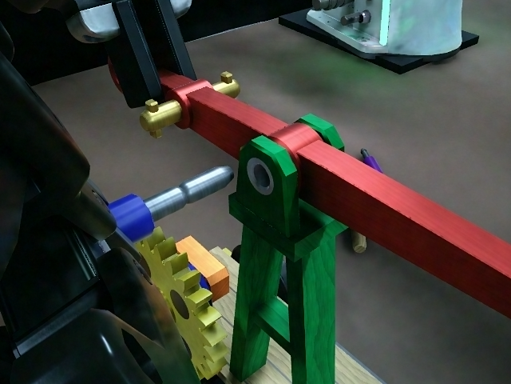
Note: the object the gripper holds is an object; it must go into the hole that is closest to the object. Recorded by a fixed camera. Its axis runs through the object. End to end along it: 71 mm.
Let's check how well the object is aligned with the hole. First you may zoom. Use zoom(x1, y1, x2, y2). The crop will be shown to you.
zoom(100, 90, 280, 270)
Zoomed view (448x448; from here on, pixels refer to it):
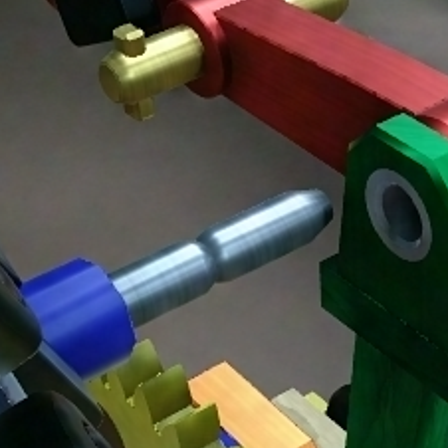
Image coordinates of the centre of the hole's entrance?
(398, 215)
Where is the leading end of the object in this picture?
(322, 205)
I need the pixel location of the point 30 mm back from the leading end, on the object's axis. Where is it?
(116, 303)
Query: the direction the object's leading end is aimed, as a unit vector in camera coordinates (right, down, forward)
[0.75, -0.39, 0.54]
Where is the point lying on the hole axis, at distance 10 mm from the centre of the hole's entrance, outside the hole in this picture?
(334, 247)
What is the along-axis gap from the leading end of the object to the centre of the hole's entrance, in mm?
3 mm
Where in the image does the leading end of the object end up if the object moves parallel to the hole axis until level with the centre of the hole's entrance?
(340, 197)
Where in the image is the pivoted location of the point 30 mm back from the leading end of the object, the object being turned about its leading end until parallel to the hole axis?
(116, 305)
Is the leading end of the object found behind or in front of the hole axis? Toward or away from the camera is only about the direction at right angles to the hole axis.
Behind
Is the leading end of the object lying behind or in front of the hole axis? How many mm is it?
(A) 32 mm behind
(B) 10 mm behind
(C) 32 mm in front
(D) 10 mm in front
B
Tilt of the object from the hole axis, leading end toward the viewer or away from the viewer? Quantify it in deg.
Away, 1°
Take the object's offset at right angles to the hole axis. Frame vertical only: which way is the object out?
Toward the top
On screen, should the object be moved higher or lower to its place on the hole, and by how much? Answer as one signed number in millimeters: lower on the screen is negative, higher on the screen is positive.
-5 mm
